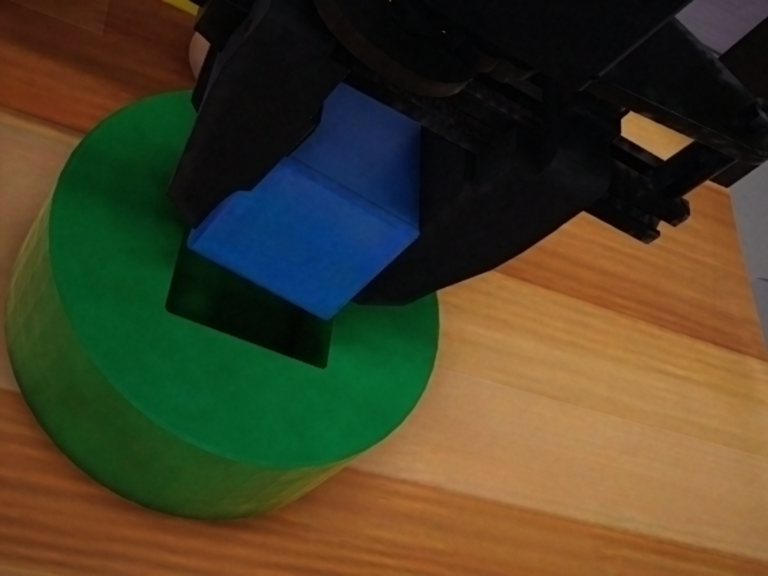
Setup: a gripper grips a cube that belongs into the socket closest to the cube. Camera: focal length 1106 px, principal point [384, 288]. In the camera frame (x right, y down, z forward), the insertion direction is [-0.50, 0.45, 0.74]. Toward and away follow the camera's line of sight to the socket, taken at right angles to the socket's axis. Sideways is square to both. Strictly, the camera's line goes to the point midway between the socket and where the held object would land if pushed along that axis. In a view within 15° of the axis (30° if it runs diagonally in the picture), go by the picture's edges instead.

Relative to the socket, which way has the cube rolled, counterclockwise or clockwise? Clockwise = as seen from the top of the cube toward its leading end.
Clockwise
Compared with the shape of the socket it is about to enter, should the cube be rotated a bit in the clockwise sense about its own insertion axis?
No
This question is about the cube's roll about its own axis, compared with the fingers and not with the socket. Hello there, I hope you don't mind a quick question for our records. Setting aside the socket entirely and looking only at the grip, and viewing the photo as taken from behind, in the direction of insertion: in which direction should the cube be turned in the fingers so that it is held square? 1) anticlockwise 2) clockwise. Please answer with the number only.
1
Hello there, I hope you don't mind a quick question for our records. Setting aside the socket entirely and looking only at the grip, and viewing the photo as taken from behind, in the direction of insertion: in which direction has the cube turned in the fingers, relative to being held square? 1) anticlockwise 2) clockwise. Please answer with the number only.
2
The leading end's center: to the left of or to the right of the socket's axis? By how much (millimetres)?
Left, 3.1 mm
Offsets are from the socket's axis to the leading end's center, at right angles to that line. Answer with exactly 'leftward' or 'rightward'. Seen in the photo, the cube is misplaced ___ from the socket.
leftward
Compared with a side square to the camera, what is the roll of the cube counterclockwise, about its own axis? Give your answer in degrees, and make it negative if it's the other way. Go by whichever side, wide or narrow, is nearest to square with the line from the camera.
19
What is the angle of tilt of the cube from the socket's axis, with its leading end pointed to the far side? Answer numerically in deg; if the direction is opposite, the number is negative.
-6
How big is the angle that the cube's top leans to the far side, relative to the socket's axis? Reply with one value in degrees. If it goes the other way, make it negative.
6
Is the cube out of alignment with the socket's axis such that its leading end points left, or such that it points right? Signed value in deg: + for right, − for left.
-1
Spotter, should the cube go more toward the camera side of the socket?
Yes
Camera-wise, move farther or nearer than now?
Nearer
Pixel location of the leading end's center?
[273, 225]
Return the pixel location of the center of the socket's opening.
[262, 264]
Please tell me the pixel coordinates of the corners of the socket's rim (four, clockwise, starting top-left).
[201, 161], [347, 224], [326, 370], [164, 310]
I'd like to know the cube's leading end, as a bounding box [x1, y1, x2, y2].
[183, 131, 351, 324]
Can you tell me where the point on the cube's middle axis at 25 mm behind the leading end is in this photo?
[347, 144]
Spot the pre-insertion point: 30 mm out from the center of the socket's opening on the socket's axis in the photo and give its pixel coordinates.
[339, 178]
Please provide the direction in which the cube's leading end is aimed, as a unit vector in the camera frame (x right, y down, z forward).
[-0.56, 0.50, 0.66]
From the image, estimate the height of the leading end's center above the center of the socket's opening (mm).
6.0 mm
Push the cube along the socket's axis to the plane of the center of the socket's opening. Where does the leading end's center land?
[259, 241]
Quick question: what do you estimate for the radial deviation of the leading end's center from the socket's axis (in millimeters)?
4.8 mm
